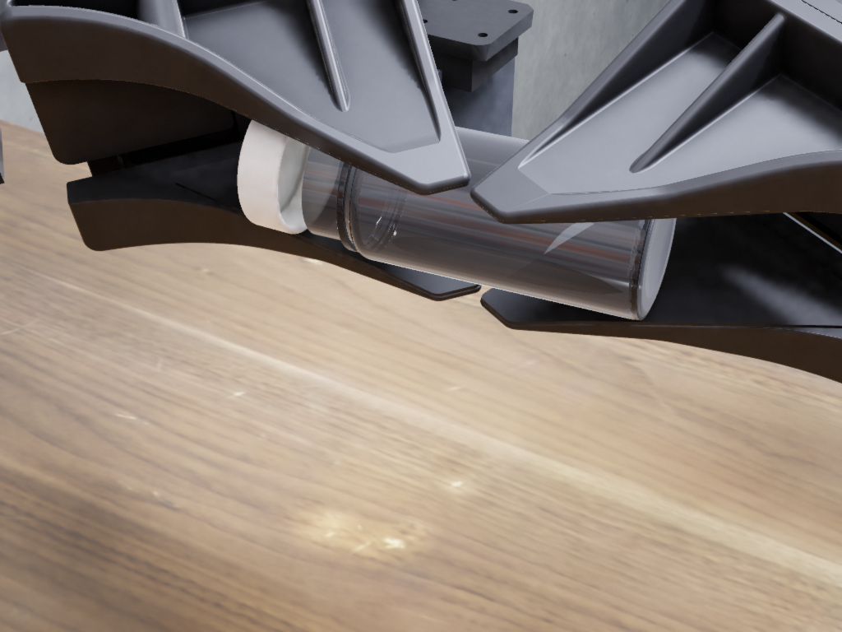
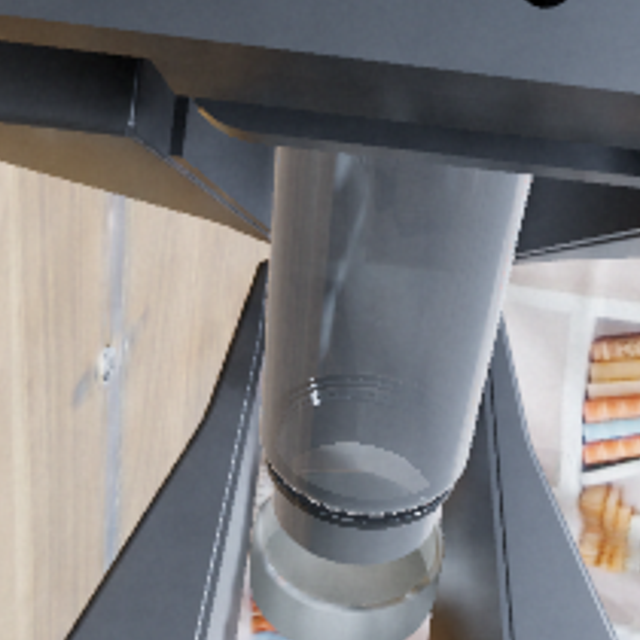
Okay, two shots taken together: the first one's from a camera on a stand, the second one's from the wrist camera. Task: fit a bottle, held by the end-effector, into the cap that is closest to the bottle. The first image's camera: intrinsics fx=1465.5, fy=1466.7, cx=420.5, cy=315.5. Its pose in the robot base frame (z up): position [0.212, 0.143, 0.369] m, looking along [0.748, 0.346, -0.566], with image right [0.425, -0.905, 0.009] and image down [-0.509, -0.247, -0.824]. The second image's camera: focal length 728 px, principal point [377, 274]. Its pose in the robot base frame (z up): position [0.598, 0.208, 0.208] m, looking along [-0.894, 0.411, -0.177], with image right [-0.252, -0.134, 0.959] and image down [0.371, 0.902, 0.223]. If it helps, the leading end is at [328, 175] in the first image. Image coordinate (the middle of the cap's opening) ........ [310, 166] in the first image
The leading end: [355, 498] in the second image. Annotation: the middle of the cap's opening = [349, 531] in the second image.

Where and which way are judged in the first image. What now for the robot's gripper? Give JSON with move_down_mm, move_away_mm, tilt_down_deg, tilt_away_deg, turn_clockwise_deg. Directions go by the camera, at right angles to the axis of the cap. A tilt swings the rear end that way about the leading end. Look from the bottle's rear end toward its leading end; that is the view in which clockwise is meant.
{"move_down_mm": -1.2, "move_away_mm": 1.5, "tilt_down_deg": 2, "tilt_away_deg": -2, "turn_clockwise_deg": 0}
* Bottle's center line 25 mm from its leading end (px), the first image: [420, 195]
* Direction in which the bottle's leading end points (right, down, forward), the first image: [-0.93, -0.22, 0.31]
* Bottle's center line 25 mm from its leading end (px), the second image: [371, 387]
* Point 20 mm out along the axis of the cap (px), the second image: [361, 443]
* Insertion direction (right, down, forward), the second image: [-0.12, 0.90, 0.41]
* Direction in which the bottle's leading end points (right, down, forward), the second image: [-0.12, 0.88, 0.46]
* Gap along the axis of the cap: 6.2 mm
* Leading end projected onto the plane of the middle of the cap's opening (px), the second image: [351, 523]
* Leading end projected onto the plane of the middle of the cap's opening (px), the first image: [306, 170]
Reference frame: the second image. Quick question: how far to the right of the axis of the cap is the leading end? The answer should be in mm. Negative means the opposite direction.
+0.2
